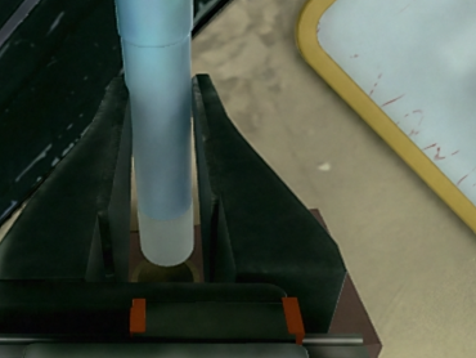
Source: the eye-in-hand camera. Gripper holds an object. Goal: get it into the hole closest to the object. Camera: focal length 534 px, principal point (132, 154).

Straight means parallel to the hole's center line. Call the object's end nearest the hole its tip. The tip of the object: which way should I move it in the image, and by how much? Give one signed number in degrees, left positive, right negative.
-1.5°
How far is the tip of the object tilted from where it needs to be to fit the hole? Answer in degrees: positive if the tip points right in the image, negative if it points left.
-1.5°
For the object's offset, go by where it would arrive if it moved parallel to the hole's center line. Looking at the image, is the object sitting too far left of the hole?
No
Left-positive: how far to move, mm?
2.1 mm
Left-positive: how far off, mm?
-2.1 mm
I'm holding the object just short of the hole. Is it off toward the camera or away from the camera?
It's off away from the camera.
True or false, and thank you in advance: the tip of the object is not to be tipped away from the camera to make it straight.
False
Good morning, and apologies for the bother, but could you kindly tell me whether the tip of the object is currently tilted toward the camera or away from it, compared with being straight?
Toward
